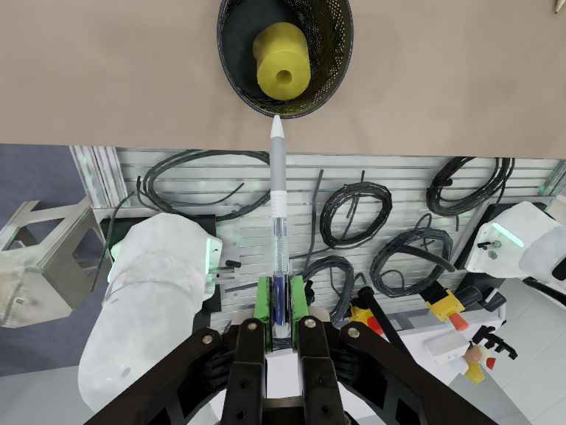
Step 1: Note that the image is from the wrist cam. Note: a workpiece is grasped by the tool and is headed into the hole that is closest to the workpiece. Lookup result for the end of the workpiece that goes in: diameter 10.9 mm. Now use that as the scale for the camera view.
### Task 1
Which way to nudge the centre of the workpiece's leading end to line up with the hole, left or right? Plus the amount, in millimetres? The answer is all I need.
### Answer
Right, 6.2 mm

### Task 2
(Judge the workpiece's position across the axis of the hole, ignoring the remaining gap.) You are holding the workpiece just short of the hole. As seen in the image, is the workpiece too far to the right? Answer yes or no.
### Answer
No

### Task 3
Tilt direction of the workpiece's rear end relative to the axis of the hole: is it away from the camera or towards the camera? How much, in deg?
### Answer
Away, 23 degrees

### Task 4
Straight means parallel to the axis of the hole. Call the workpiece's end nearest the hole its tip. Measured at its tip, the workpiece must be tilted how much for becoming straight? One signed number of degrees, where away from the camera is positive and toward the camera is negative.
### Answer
+23°

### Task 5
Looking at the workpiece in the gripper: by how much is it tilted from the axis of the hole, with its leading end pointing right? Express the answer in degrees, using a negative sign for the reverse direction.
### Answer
1

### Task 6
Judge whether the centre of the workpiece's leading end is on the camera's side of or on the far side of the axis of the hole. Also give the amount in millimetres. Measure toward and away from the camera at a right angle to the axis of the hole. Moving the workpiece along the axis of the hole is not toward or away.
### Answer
Camera's side, 2.8 mm

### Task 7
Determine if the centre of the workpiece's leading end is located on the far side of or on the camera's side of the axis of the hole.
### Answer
Camera's side

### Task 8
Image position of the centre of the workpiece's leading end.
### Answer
[276, 115]

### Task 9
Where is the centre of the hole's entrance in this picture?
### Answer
[283, 77]

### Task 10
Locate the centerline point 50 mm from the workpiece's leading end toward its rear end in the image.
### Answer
[278, 190]

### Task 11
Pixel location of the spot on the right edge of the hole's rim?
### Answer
[292, 77]

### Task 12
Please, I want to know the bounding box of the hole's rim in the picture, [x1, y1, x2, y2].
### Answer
[275, 70, 292, 85]

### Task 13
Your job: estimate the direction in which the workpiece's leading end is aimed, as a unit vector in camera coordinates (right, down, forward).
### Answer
[-0.02, -1.00, 0.04]

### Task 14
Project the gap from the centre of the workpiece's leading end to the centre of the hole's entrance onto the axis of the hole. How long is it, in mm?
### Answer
41.1 mm

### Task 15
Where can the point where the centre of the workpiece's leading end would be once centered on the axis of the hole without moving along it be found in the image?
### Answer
[286, 118]

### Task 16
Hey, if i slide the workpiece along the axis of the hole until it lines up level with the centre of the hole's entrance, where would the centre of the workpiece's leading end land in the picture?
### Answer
[275, 74]
